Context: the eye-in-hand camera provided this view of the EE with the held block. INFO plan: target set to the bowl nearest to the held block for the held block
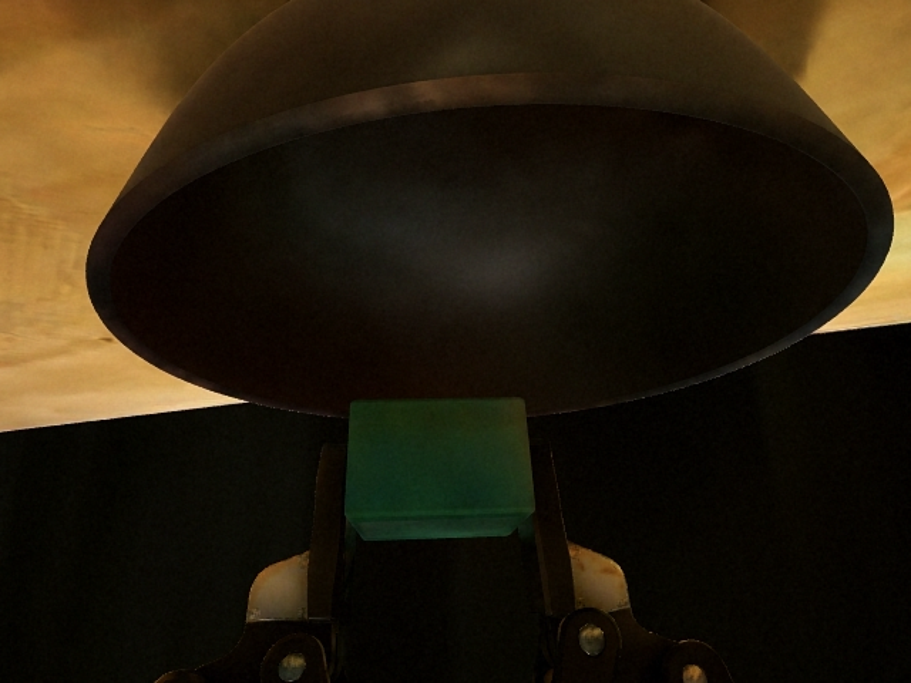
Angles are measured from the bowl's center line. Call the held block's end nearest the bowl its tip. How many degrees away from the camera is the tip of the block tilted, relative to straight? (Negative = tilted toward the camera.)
7°

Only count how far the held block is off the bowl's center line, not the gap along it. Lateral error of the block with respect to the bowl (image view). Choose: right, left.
Left

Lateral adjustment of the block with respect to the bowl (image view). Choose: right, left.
Right

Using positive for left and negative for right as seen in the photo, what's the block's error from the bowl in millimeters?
+12.7 mm

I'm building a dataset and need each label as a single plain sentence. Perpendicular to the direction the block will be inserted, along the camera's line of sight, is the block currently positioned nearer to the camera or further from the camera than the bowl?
It is positioned further from the camera.
